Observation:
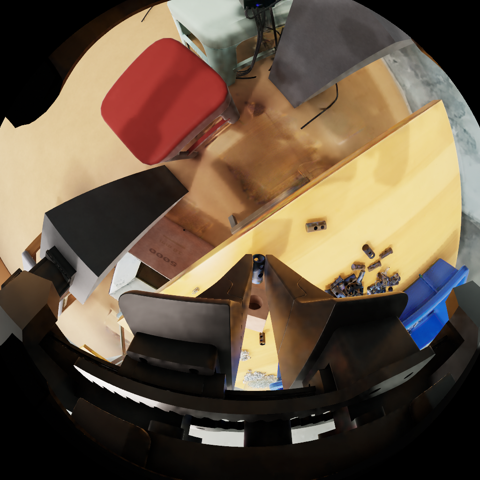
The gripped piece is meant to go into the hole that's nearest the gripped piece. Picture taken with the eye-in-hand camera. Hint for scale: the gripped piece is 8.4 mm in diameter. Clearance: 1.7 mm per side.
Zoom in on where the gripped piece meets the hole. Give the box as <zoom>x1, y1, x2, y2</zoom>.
<zoom>200, 240, 300, 340</zoom>
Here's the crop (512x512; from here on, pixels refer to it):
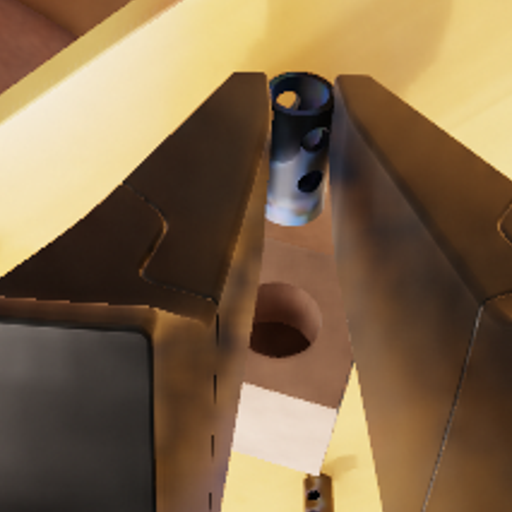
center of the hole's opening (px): [277, 319]
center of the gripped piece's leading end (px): [290, 204]
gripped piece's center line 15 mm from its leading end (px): [298, 113]
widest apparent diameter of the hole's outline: 88 px
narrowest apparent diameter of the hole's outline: 75 px
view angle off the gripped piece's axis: 46°
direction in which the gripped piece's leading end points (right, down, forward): [-0.01, 0.85, 0.53]
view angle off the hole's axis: 30°
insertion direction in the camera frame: [0.00, 0.76, 0.65]
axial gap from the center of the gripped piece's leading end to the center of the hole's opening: 13.9 mm
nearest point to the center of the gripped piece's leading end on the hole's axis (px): [284, 262]
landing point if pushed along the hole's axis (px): [283, 264]
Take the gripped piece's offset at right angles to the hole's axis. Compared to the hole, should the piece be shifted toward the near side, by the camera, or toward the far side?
Toward the near side, 8.9 mm.
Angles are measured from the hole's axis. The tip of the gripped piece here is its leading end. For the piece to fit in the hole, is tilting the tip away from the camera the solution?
Yes
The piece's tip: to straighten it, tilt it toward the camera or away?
Away, by 8°.
